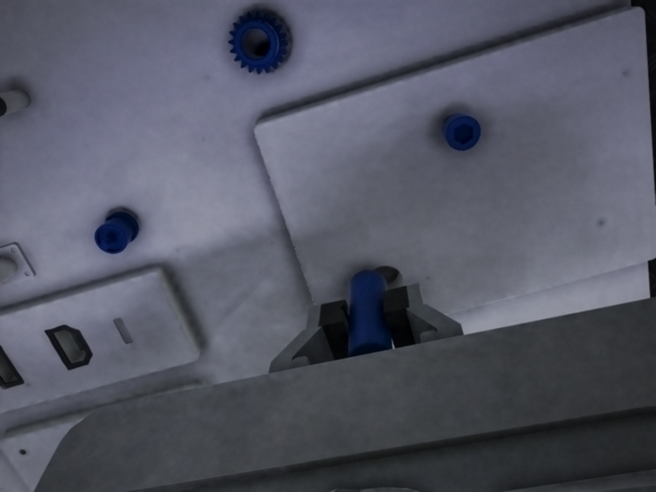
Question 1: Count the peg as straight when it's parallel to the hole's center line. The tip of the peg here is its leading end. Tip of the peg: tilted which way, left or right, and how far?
5° to the right

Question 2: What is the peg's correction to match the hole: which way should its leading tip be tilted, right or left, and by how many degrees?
Left, 5 degrees

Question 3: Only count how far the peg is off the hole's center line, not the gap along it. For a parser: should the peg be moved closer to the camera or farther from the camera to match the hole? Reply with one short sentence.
It should be moved farther from the camera.

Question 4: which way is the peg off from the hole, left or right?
left

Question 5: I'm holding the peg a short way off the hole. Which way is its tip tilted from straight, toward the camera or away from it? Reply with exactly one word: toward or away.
toward
